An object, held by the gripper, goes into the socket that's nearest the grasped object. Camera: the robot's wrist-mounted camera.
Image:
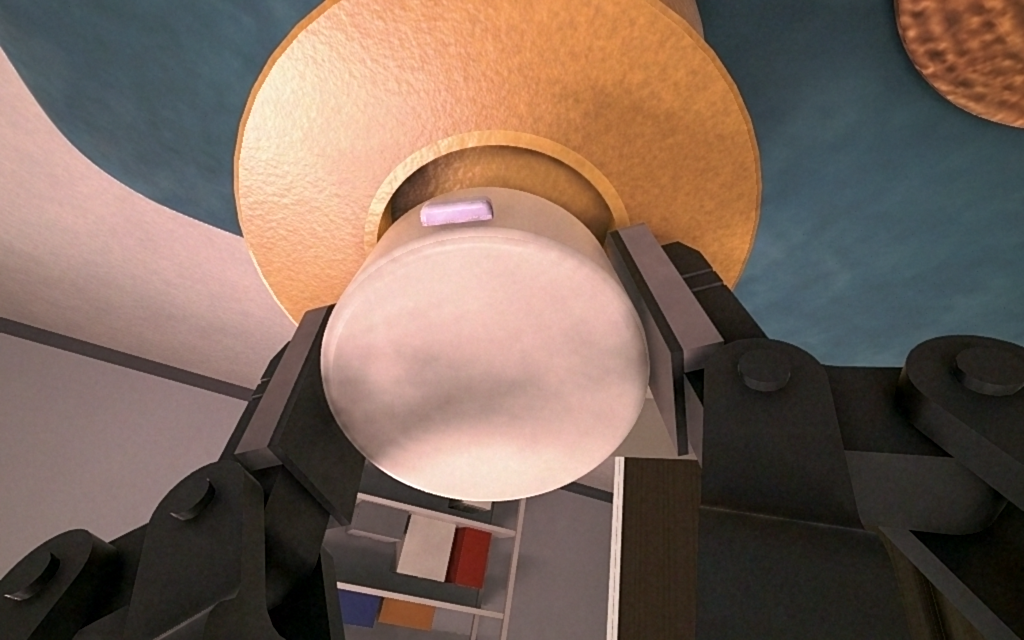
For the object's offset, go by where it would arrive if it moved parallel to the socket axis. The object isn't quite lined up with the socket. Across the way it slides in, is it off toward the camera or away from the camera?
away
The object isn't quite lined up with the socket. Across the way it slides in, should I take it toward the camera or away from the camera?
toward
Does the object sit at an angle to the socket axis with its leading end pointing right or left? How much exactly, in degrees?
1° left
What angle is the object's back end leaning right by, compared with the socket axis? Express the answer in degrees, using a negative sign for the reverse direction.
1
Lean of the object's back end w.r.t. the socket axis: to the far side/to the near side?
Near side
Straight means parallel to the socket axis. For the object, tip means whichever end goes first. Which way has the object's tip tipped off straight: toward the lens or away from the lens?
Away from the lens, by 13°.
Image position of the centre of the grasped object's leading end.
(490, 315)
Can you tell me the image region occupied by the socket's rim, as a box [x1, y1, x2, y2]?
[376, 144, 619, 347]
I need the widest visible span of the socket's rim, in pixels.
243
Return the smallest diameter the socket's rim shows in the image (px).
201
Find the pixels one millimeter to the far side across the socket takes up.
3.5
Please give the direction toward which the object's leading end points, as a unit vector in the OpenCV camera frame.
[-0.02, -0.48, 0.88]
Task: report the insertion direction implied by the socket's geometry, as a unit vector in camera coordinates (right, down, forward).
[0.01, -0.67, 0.74]
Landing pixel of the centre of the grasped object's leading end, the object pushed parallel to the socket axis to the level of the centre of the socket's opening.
(492, 275)
